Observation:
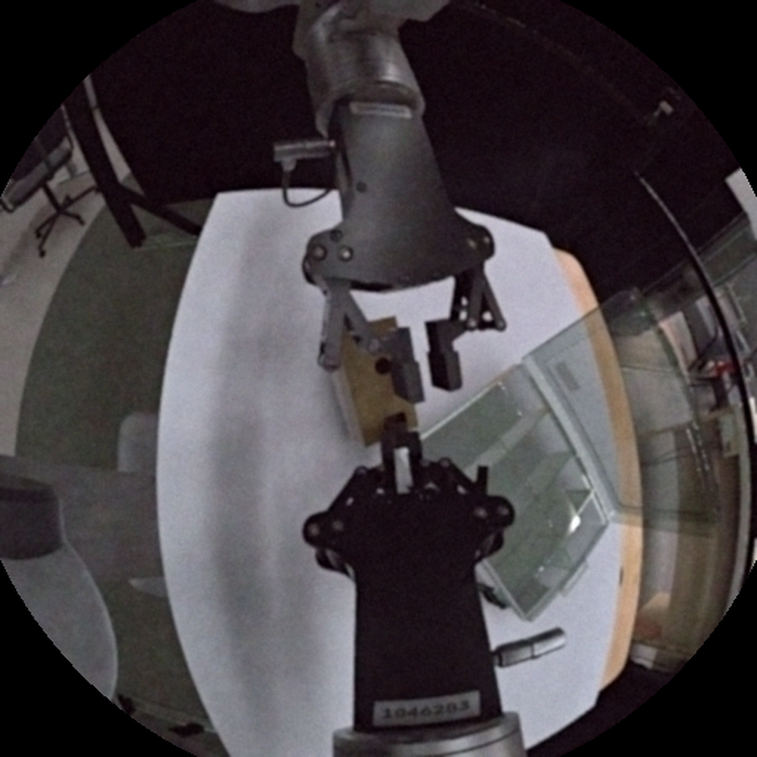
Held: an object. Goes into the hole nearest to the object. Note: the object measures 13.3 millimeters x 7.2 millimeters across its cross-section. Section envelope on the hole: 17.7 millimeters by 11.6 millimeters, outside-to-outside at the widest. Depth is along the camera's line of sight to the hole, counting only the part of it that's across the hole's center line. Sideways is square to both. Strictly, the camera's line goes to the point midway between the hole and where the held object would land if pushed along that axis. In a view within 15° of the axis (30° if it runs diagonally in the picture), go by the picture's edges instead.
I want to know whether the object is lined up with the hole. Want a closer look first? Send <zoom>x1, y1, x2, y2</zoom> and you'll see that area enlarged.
<zoom>370, 360, 520, 510</zoom>
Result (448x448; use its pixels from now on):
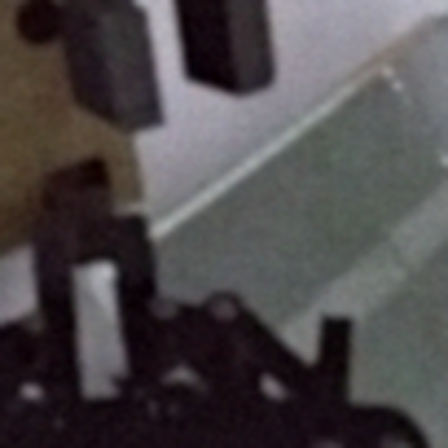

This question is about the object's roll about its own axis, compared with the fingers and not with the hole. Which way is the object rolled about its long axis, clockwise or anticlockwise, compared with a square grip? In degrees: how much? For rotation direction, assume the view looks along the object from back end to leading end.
2 degrees anticlockwise

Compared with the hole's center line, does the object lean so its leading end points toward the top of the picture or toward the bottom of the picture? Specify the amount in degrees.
22 degrees up

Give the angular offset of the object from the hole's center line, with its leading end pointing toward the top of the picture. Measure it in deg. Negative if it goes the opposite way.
22

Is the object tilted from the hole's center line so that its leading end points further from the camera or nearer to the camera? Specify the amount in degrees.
16 degrees further

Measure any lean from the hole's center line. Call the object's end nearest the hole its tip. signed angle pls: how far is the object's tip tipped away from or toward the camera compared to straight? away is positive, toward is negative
+16°

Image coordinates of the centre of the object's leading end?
(85, 202)

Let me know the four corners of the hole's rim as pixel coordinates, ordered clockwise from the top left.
(37, 176), (104, 152), (113, 197), (48, 222)

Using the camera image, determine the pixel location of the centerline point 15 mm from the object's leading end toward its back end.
(89, 235)

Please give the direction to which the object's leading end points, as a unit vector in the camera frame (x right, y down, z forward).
[0.01, -0.29, 0.96]

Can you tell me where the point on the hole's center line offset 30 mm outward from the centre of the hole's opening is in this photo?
(144, 219)

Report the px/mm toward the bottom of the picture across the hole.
4.3

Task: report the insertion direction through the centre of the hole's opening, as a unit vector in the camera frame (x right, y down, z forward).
[-0.40, -0.08, 0.91]

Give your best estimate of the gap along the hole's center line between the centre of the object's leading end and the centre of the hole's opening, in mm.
9.7

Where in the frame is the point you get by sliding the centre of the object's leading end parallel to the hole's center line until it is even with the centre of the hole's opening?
(66, 192)

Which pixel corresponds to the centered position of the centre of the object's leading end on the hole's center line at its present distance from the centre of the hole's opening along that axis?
(96, 196)

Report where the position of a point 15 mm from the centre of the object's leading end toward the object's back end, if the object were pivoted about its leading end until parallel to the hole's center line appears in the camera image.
(119, 219)
